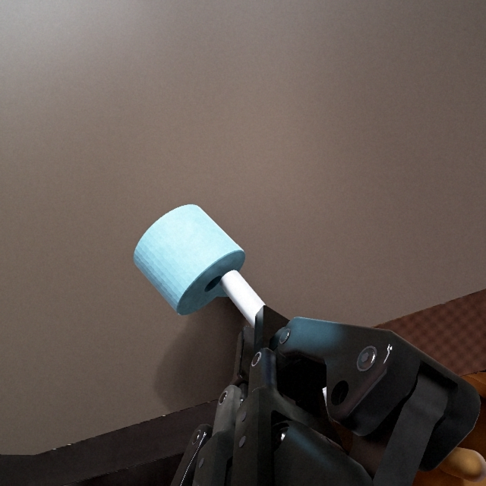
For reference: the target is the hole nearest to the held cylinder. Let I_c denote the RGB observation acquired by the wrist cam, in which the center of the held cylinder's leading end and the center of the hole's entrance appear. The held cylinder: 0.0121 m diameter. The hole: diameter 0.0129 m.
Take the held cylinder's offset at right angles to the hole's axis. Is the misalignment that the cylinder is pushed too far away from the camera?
No

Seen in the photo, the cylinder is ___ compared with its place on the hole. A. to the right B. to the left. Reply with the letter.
A

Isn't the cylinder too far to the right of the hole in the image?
Yes

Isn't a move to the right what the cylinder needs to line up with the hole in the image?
No

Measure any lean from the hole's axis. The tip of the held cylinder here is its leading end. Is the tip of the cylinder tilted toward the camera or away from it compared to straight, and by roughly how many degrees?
Away from the camera, 11°

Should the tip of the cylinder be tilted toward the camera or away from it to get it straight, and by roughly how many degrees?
Toward the camera, 11°

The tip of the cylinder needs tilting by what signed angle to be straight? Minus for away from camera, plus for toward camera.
+11°

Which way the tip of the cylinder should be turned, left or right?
It should be turned to the left.
